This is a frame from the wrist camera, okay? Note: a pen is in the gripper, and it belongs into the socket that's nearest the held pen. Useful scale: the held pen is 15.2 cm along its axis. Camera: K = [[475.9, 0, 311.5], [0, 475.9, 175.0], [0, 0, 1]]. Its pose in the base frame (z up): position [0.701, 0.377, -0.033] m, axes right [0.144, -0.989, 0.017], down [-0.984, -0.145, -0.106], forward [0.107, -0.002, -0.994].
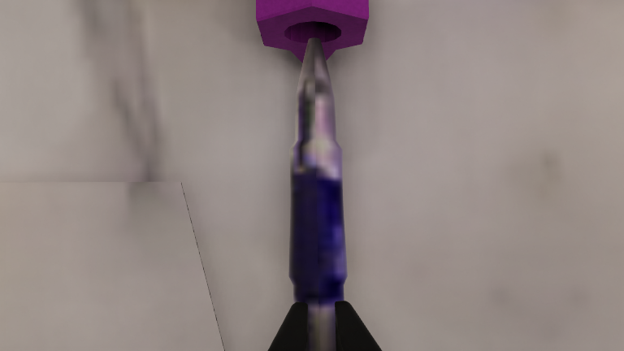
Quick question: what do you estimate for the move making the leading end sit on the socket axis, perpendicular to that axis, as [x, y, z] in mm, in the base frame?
[-0.1, 0.4, 1.7]
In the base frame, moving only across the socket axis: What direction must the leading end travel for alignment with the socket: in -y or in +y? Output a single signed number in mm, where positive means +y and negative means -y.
0.4
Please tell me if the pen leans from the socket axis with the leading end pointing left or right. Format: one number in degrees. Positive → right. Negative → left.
-1
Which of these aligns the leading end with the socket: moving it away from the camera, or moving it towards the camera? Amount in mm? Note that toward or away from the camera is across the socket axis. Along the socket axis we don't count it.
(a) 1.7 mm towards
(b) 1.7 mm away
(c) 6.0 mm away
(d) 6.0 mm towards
a
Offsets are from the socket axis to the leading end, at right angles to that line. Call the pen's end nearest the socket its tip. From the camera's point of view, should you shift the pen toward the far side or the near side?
The near side
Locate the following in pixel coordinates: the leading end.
(314, 39)
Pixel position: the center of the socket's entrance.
(312, 33)
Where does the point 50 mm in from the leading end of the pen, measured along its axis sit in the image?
(319, 254)
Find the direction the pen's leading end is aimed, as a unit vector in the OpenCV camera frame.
[-0.02, -1.00, 0.08]
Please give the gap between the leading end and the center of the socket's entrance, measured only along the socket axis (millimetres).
0.7 mm
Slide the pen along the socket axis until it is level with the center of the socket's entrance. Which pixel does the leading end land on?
(314, 36)
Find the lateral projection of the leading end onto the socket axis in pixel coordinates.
(312, 36)
